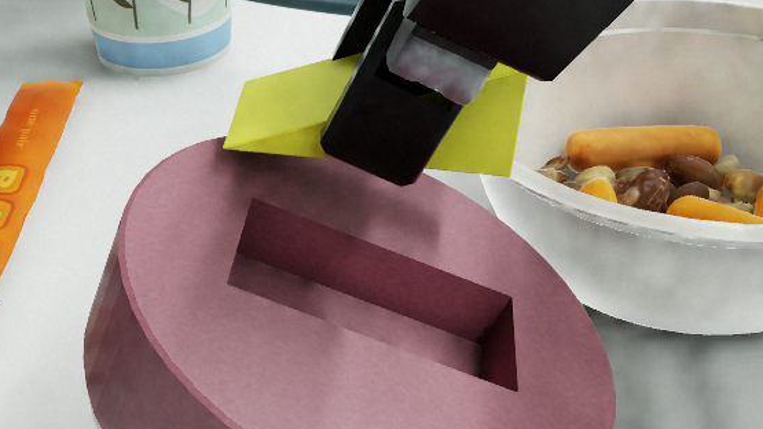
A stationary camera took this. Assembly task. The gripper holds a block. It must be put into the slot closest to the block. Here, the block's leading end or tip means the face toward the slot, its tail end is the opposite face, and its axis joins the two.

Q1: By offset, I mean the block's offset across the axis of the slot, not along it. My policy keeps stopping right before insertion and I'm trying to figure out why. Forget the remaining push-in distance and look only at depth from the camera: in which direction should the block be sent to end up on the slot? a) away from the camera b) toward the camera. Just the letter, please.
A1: b
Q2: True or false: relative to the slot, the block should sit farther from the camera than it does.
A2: False
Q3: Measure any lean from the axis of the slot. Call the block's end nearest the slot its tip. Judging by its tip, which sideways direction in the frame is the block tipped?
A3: Right
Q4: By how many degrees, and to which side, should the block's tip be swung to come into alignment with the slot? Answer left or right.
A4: 17 degrees, left
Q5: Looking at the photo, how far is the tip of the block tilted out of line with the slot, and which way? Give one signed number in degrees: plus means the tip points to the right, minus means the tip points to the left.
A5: 17°
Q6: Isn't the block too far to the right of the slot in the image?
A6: No
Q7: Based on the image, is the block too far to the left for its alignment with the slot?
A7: Yes
